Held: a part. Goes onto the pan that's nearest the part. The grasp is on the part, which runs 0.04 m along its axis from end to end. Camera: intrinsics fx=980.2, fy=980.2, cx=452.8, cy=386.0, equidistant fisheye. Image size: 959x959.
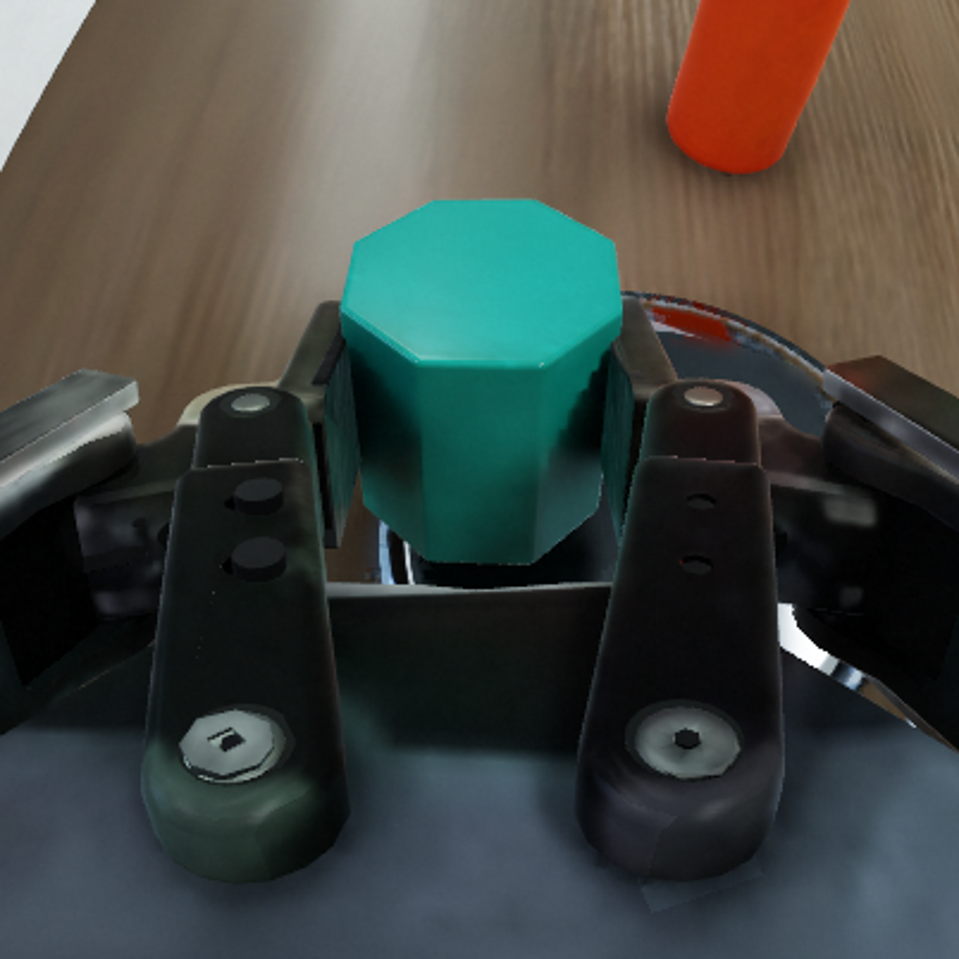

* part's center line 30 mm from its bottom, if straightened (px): [486, 372]
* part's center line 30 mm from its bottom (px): [484, 327]
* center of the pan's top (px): [656, 515]
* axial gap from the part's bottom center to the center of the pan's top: 19 mm
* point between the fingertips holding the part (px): [481, 355]
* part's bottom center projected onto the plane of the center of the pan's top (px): [482, 518]

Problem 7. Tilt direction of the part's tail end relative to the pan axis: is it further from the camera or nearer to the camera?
further
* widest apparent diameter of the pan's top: 486 px
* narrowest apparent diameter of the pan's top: 442 px

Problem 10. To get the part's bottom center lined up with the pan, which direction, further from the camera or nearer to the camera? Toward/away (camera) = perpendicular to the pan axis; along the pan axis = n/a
further

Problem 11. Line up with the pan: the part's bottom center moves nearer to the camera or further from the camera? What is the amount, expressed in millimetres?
further, 8 mm
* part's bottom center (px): [484, 471]

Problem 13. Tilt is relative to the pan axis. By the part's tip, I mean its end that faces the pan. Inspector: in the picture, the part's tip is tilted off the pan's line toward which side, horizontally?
Right

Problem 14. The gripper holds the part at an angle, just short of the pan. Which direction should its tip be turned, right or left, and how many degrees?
Left, 4.1 degrees
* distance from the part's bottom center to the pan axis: 31 mm
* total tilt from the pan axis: 16.0 deg
